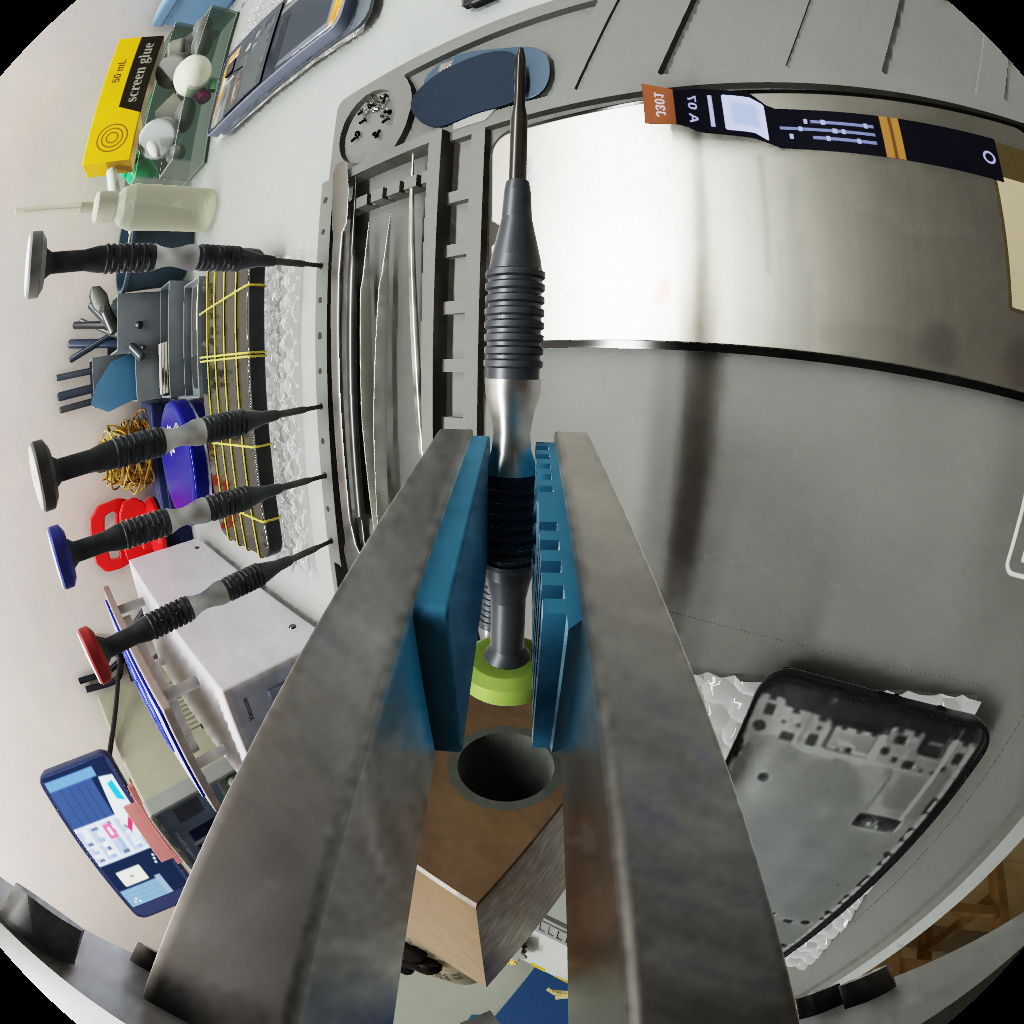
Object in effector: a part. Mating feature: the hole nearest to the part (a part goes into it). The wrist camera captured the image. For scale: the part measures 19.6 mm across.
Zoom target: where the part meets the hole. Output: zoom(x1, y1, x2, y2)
zoom(190, 310, 780, 900)
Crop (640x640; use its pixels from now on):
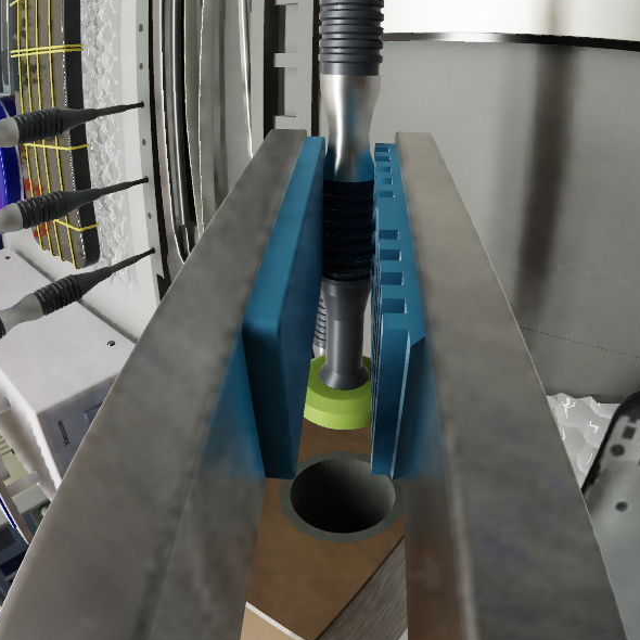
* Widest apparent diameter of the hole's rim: 105 px
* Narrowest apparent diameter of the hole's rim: 74 px
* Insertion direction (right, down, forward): [-0.01, 0.95, 0.30]
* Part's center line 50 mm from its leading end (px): (349, 131)

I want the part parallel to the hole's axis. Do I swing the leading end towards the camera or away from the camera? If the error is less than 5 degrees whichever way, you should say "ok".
ok
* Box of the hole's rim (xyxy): [290, 458, 395, 533]

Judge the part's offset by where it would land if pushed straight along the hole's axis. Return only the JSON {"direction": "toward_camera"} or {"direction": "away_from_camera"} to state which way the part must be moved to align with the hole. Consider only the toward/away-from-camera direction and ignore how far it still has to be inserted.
{"direction": "toward_camera"}

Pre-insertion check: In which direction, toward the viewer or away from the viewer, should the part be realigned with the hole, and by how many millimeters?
Toward the viewer, 9 mm
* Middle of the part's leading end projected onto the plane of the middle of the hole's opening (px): (342, 463)
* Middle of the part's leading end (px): (343, 398)
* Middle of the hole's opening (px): (342, 493)
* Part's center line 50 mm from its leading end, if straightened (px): (346, 131)
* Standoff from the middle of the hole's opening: 18 mm
